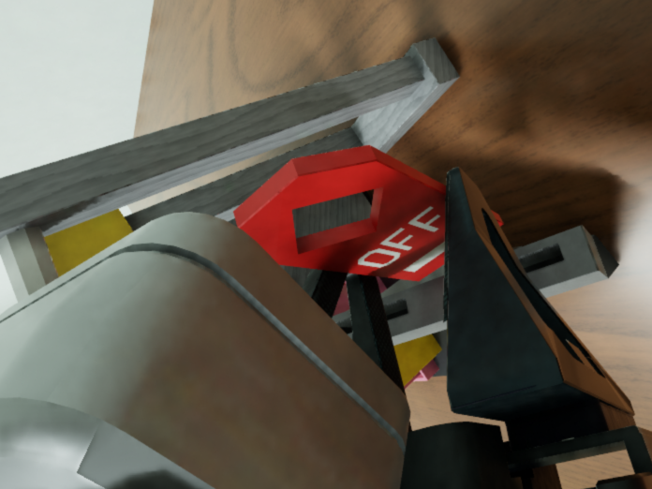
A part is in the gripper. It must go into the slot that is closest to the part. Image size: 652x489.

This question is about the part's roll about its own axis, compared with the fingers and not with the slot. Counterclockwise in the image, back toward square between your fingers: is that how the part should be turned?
No

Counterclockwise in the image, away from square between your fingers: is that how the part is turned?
Yes

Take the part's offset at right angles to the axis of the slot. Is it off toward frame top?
Yes

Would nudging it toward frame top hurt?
Yes

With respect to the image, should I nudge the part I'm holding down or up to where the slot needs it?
down

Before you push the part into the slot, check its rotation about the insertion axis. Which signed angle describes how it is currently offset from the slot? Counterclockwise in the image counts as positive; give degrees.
+12.5°

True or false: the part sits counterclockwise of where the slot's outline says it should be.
True.

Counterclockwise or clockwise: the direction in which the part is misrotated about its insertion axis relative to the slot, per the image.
counterclockwise

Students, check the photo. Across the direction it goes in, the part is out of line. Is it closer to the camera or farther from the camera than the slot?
Farther

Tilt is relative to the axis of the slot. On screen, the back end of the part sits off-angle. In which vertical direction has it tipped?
Down

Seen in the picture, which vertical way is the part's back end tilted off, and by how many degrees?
Down, 2.9°

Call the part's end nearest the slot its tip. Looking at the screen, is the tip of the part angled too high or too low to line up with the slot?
Too high
